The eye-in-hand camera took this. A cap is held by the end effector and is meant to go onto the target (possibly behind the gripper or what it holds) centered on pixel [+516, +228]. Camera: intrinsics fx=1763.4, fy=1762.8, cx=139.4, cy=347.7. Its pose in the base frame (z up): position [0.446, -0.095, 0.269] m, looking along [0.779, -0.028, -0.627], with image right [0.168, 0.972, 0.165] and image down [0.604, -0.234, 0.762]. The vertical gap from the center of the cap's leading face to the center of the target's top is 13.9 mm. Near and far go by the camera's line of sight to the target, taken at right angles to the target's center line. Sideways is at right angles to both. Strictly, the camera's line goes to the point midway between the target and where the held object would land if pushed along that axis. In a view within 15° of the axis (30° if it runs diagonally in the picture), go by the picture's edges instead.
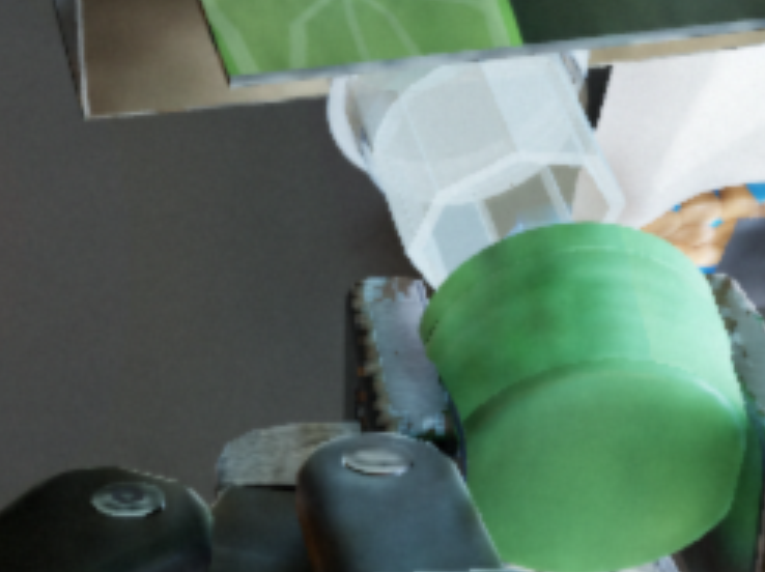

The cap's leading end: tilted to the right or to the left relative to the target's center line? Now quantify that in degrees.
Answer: right, 7°
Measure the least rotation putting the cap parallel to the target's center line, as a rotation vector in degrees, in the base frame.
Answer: [-10, 11, 0]
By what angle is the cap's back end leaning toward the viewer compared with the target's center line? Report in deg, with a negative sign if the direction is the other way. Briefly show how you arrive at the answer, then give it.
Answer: If it were straight, the cap would be seen about 55° from end-on
It's seen about 42° from end-on
Its back end leans 55 - 42 = 13° toward the viewer, so its leading end points away from the viewer
Answer: 13
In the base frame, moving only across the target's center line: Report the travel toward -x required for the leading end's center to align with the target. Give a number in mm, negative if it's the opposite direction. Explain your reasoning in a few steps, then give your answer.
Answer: Move to the right ≈ -0.2 mm, along [-0.25, 0.97, 0.00]
Move away from the viewer ≈ 0.5 mm, along [0.97, 0.25, 0.00]
x: -0.2 × -0.25 + 0.5 × 0.97 = 0.5 mm
Answer: -0.5
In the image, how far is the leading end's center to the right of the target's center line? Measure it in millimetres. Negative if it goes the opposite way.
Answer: 0.2
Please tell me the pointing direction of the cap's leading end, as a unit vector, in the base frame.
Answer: [0.19, 0.17, -0.97]
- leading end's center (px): [564, 337]
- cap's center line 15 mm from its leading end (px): [591, 458]
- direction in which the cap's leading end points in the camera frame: [0.03, -0.66, 0.75]
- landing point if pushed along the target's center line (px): [516, 224]
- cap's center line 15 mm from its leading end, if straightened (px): [621, 475]
